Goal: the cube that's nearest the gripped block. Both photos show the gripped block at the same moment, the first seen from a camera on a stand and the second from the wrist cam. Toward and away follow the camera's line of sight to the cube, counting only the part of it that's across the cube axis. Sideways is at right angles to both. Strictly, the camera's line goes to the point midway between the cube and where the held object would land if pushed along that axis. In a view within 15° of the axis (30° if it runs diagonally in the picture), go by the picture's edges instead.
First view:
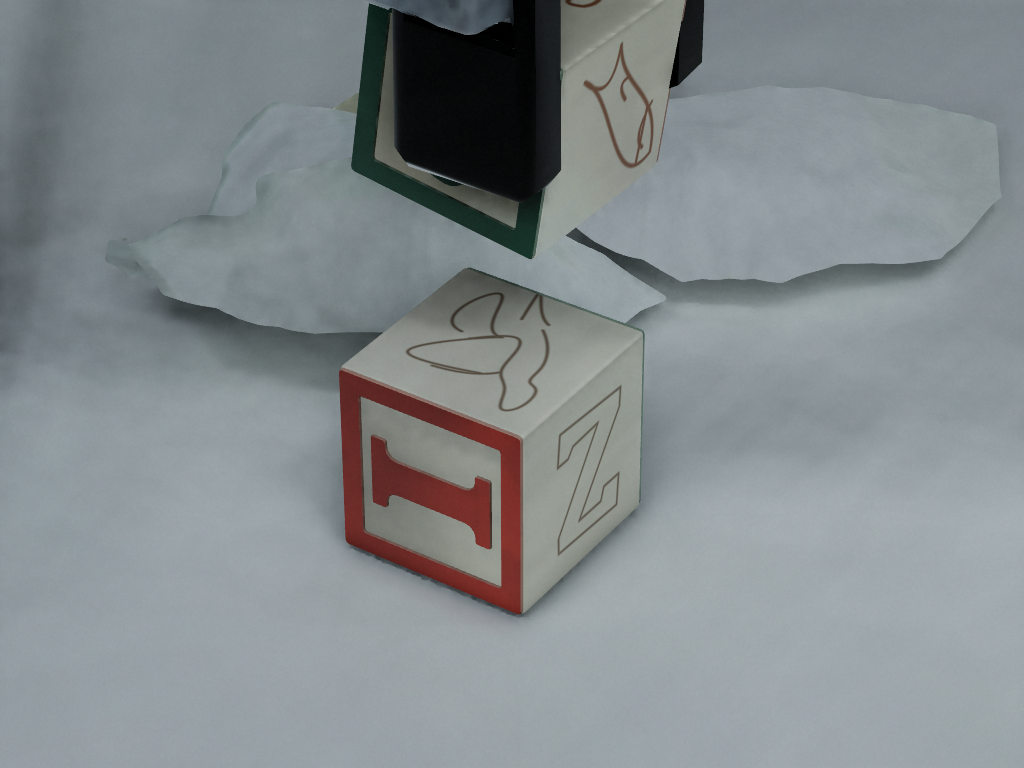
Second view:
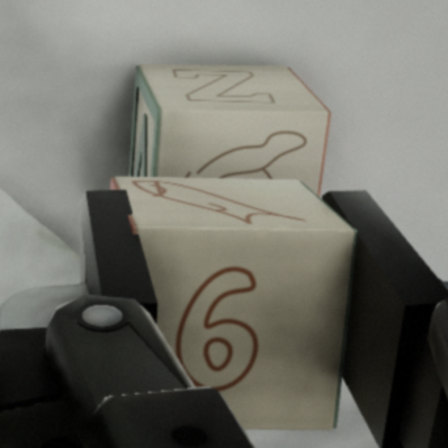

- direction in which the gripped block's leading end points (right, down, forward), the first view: [-0.12, 0.78, 0.61]
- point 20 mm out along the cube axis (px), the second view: (263, 235)
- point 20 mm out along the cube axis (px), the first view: (491, 221)
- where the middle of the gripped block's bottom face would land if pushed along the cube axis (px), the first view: (506, 302)
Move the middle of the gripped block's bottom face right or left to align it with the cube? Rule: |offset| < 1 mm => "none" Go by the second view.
right
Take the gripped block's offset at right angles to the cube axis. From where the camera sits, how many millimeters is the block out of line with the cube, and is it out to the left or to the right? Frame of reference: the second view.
11.3 mm, to the left
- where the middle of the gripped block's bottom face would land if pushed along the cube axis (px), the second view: (178, 214)
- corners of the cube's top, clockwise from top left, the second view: (157, 108), (333, 110), (311, 265), (146, 264)
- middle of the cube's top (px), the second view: (237, 189)
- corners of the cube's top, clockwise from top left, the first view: (335, 367), (466, 263), (647, 329), (521, 439)
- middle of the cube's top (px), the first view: (492, 348)
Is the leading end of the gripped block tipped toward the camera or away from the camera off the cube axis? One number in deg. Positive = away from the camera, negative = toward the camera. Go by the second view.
7
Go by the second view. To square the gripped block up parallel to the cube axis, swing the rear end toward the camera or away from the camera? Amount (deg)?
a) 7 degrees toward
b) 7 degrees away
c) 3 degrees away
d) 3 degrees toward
b
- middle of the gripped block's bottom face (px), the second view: (200, 266)
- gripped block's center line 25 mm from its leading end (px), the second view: (231, 320)
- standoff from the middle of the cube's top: 21.6 mm
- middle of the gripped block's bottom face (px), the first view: (505, 167)
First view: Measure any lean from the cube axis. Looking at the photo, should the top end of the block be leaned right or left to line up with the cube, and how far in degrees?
Left, 7°
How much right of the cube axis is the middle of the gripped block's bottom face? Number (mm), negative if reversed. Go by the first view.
1.8
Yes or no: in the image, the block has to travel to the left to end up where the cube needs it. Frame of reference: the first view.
Yes
